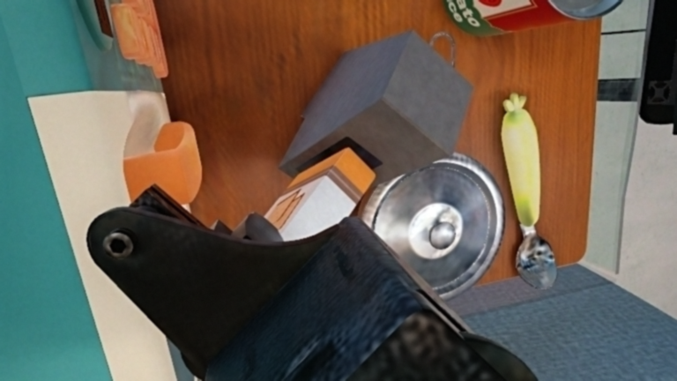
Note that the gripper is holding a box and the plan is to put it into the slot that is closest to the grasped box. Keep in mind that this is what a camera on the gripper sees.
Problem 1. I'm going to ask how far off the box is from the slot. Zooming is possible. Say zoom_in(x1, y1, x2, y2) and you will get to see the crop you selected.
zoom_in(250, 60, 460, 270)
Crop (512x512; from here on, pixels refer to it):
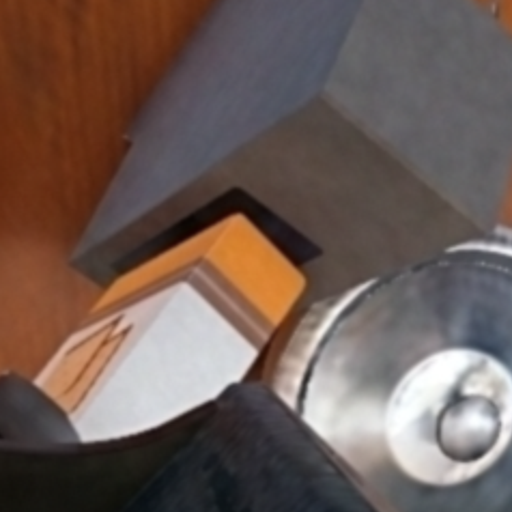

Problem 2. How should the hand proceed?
Tilt the box's rear end 11° right, pivoting on its leading end. Shift the box 1.2 mm left and 5.4 mm away from the camera. Then guide it straight in.

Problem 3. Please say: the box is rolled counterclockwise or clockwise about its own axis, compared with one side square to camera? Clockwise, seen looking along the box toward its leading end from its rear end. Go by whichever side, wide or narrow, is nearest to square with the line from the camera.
Clockwise

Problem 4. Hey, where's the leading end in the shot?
(206, 277)

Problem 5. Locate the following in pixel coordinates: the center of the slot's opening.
(207, 260)

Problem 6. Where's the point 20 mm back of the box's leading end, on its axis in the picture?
(148, 354)

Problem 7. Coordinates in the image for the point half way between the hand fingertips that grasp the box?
(57, 506)

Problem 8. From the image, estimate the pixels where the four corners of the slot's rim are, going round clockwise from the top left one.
(107, 266), (237, 185), (326, 252), (184, 319)

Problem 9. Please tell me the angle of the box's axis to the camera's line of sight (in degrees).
60

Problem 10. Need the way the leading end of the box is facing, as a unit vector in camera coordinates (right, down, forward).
[0.52, -0.71, 0.48]

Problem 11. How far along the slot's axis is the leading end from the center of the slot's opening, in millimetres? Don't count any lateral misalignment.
6.5 mm

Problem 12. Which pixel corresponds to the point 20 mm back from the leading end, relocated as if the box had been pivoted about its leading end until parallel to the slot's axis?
(165, 366)
